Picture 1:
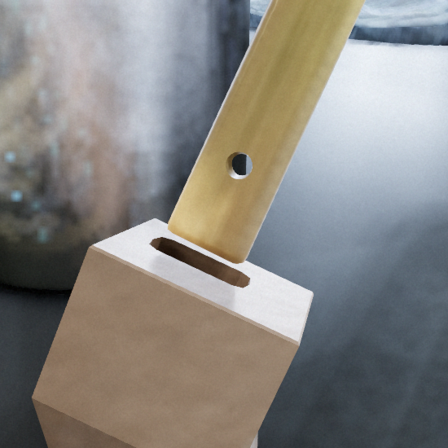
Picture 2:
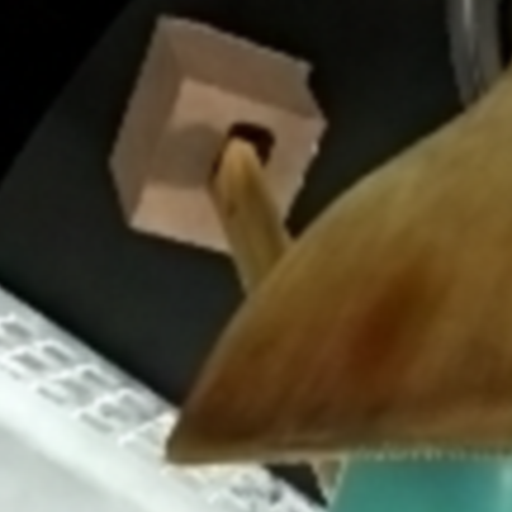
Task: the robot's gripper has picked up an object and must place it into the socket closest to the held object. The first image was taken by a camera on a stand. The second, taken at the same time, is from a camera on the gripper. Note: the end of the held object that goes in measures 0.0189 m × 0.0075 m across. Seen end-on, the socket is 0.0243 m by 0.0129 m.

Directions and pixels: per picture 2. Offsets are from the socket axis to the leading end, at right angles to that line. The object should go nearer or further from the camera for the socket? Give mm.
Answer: Further, 2.5 mm.
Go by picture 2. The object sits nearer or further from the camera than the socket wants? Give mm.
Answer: Nearer, 2.5 mm.
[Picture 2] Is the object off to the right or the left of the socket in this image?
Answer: The left
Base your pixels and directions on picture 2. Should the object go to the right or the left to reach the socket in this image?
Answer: The right
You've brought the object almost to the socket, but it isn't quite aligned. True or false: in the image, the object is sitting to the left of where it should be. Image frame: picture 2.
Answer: True
